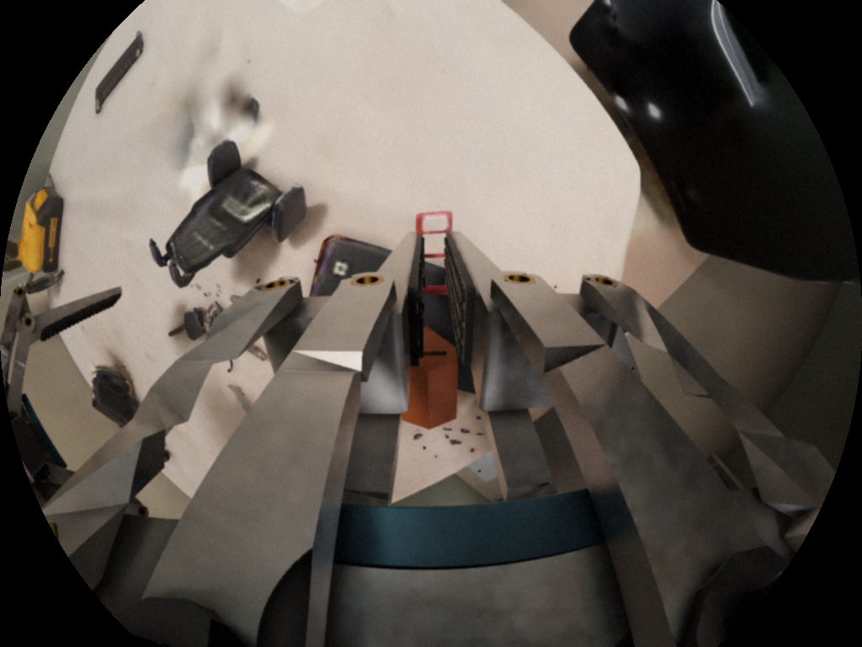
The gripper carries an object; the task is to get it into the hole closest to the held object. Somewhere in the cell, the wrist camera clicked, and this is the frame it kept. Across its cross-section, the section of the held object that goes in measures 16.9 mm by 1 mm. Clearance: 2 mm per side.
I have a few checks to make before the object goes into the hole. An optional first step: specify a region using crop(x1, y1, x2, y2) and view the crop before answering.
crop(290, 180, 520, 410)
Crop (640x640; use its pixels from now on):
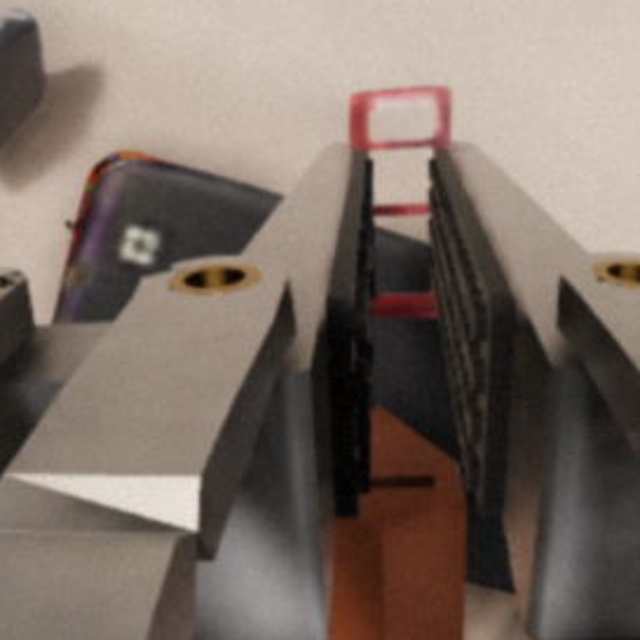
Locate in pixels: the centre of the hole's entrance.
x=380, y=482
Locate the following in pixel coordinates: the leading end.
x=399, y=317
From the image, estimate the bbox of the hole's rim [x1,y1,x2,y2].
[325, 475, 436, 489]
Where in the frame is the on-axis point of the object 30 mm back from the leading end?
x=394, y=144
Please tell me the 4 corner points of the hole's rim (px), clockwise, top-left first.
x=327, y=478, x=434, y=475, x=436, y=487, x=325, y=489
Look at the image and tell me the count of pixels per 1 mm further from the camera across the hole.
2.3
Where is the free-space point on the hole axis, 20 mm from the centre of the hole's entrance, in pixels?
x=378, y=384
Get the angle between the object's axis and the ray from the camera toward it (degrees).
67.9°
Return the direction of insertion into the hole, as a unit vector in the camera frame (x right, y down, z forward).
[0.02, 0.94, 0.34]
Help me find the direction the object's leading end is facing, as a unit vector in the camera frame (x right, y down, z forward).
[0.03, 0.88, 0.46]
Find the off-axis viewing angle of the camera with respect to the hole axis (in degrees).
64.1°
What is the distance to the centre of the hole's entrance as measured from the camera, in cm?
16.0 cm
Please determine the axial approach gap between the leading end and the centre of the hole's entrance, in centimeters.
3.4 cm
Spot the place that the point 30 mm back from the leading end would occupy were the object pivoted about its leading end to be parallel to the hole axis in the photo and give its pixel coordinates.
x=396, y=142
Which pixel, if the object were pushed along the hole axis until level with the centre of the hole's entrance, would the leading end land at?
x=402, y=496
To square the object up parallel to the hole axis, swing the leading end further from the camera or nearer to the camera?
nearer
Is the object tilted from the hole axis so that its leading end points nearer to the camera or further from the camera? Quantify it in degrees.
further, 7.6°
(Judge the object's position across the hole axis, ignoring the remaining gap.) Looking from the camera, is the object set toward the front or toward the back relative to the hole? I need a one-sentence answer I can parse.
It is set toward the front.
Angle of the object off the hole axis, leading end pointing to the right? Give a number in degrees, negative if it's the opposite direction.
0.8
